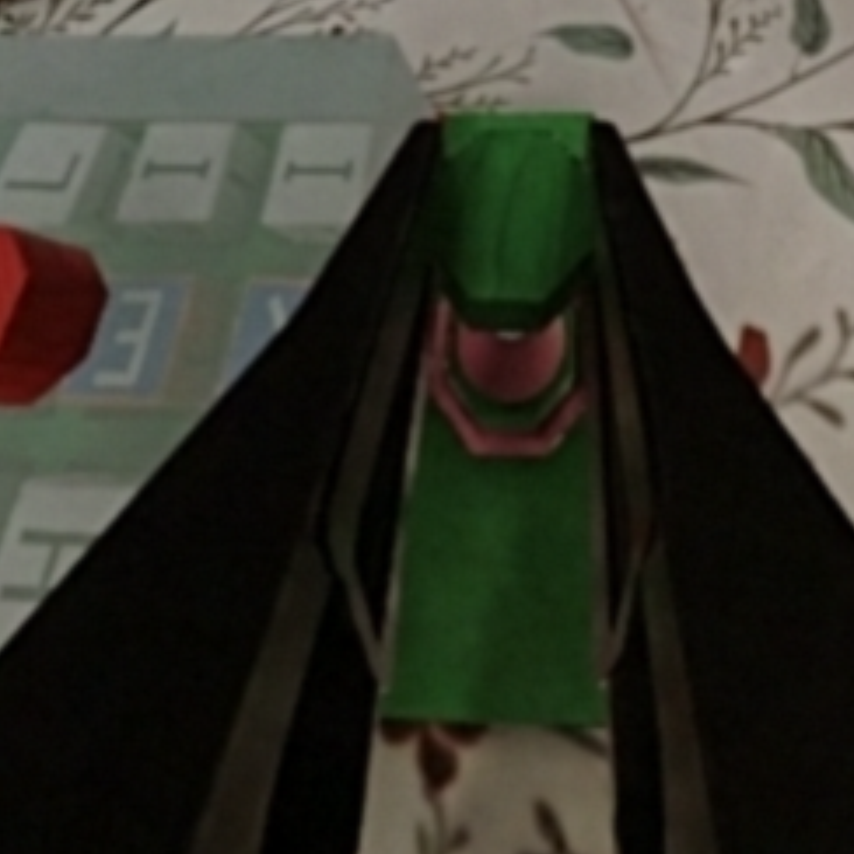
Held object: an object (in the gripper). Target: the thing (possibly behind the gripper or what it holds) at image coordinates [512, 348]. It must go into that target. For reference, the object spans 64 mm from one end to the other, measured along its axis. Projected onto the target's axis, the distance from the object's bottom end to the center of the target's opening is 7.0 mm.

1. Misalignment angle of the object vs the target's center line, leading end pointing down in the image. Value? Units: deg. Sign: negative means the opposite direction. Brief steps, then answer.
Leading end at (511, 358)
50 mm back along its center line: (511, 249)
If it were straight, that would be at (474, 332)
The difference has a component of 83.9 px up in the image
At about 8.53 px/mm, that's 83.9 / 8.53 = 9.8 mm
Its rear end leans asin(9.8 / 50) = 11° that way, so its leading end points down in the image
Final answer: 11
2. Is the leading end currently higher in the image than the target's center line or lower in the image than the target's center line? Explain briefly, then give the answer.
Leading end at (511, 358), target at (512, 348)
Gap along the axis ≈ 7.0 mm
Pushed straight in, it lands at (514, 360)
Its miss has a component of 11.8 px down in the image
Scale that way ≈ 6.21 px/mm
Offset = 11.8 / 6.21 = 1.9 mm
Final answer: Lower
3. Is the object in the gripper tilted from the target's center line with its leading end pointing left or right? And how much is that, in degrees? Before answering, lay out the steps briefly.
Leading end at (511, 358)
50 mm back along its center line: (511, 249)
If it were straight, that would be at (474, 332)
The difference has a component of 32.6 px right
At about 7.3 px/mm, that's 32.6 / 7.3 = 4.5 mm
Its rear end leans asin(4.5 / 50) = 5° that way, so its leading end points left
Final answer: 5° left
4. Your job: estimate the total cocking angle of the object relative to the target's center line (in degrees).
12
